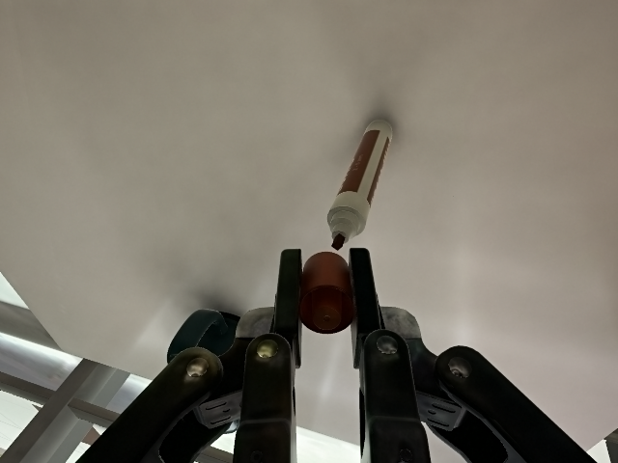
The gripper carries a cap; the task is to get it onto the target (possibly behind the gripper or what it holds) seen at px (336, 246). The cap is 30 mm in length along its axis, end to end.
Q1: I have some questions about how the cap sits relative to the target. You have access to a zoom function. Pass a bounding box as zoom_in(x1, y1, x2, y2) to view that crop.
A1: zoom_in(250, 200, 380, 330)
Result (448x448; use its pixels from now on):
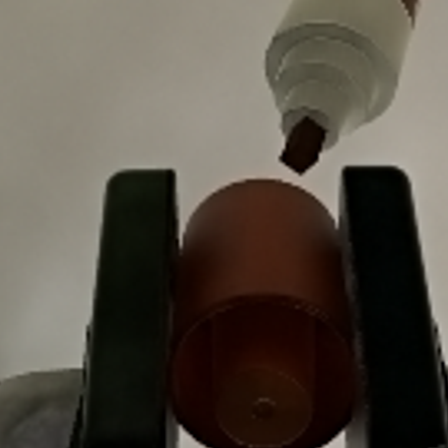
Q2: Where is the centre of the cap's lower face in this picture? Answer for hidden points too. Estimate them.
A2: (261, 248)
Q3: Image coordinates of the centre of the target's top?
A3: (297, 162)
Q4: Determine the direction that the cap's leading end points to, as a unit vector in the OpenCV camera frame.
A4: [0.03, -0.40, 0.92]
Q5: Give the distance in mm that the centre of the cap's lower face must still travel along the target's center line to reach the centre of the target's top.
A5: 15 mm
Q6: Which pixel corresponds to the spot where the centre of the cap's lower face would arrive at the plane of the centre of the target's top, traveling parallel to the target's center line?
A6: (293, 161)
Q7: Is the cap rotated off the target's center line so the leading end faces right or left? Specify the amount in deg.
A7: left, 10°
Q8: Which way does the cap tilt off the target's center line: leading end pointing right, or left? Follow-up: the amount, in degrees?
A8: left, 10°
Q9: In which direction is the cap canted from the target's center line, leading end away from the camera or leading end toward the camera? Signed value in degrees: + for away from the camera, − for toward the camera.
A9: 21
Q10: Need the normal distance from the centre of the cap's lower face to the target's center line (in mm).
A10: 0 mm
